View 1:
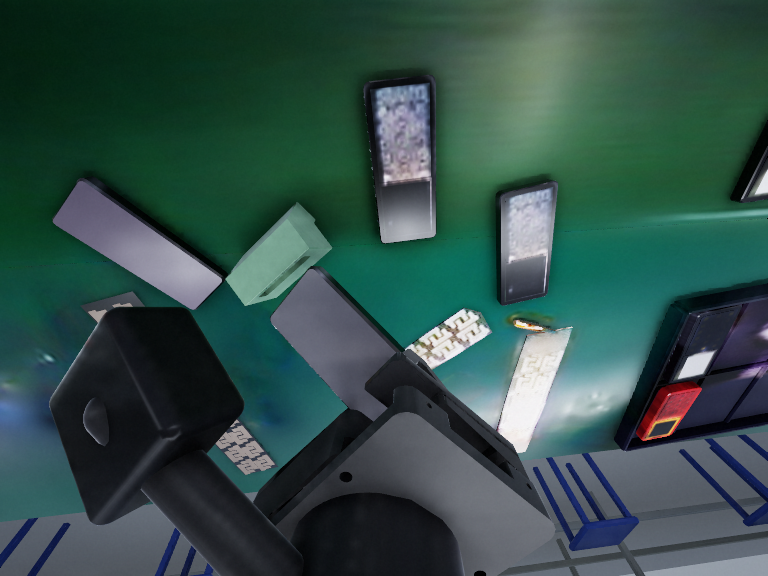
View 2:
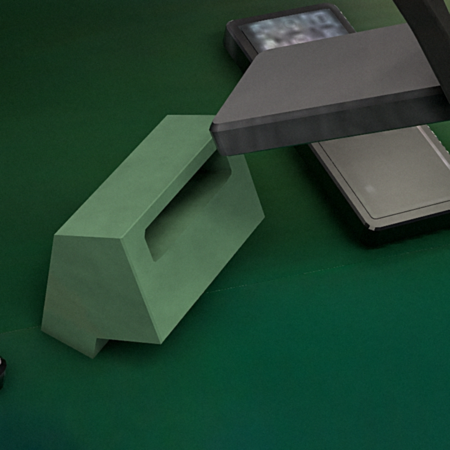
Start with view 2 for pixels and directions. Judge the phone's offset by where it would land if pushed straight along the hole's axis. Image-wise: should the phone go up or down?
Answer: Down
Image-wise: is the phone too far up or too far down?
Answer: Too far up
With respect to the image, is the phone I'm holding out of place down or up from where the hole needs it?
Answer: up
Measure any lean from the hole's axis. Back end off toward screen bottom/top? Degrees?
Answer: Toward screen top, 9°
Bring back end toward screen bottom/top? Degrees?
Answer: Toward screen bottom, 9°
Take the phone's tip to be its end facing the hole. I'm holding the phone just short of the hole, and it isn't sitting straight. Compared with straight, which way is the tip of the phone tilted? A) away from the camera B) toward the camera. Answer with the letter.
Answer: B
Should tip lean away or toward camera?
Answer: away
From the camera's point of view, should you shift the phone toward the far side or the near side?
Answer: The far side
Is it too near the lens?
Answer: Yes
